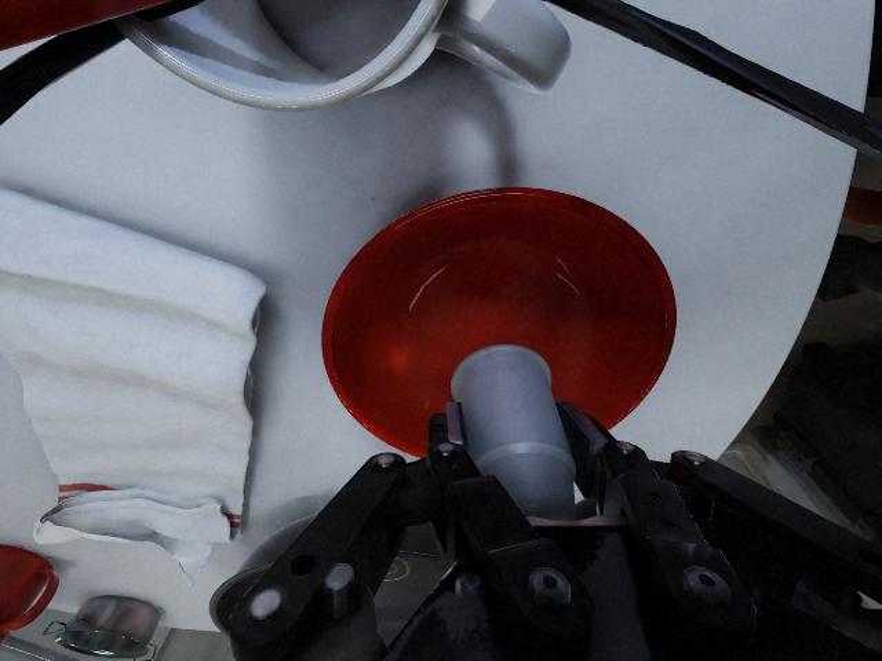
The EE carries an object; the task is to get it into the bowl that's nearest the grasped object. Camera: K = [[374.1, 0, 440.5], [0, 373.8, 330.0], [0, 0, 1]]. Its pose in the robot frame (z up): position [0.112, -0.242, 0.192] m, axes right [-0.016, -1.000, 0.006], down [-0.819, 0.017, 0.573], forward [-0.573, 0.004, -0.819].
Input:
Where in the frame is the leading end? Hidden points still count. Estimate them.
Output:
[500, 381]
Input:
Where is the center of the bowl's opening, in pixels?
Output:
[496, 365]
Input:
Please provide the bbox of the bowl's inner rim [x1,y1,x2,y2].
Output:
[332, 201, 666, 464]
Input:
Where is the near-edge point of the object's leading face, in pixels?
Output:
[492, 343]
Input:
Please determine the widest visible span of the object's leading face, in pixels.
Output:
99 px
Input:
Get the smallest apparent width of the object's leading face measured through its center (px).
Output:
73 px
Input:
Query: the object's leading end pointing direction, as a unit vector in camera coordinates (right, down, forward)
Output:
[-0.01, -0.57, 0.82]
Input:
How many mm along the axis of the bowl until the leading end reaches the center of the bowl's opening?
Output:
4.5 mm
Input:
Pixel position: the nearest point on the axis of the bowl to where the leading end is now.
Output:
[497, 371]
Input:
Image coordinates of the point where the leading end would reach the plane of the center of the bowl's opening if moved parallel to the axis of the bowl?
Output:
[498, 375]
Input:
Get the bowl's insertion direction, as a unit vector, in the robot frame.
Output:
[0.00, 0.00, -1.00]
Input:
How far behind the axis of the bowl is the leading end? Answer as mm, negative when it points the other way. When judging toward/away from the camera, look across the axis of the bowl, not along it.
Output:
6.5
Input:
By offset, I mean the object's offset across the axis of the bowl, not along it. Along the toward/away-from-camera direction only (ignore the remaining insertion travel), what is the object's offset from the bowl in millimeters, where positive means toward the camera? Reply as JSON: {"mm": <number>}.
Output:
{"mm": -6.5}
